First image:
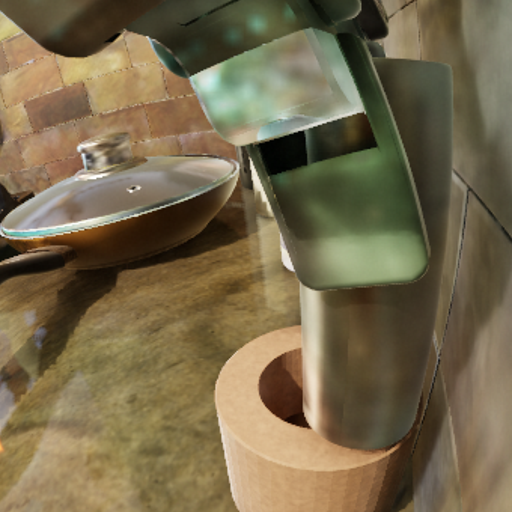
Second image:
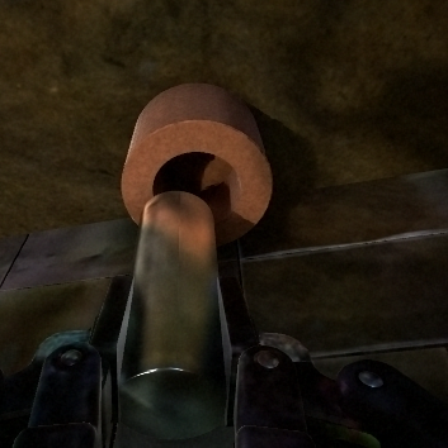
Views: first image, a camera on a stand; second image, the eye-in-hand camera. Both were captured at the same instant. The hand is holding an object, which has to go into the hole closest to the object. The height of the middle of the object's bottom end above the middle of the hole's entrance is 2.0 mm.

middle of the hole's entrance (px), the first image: (319, 383)
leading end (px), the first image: (359, 407)
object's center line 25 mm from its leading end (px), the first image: (367, 322)
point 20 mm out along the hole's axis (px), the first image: (320, 321)
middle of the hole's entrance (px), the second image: (196, 191)
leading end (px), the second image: (176, 221)
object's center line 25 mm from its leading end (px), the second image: (175, 263)
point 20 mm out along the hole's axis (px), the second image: (197, 222)
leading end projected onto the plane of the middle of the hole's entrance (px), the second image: (177, 218)
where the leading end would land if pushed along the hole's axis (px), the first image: (358, 412)

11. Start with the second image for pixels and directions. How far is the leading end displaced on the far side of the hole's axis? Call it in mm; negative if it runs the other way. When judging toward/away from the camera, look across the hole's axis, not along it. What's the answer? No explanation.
12.7

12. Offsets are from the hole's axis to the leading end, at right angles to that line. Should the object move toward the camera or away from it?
toward

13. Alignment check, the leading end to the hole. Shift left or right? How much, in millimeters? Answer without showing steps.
7.6 mm right

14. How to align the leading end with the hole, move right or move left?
right

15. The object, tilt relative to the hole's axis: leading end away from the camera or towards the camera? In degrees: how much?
1° away

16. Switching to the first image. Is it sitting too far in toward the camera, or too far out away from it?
Too far in toward the camera

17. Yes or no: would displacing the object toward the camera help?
No
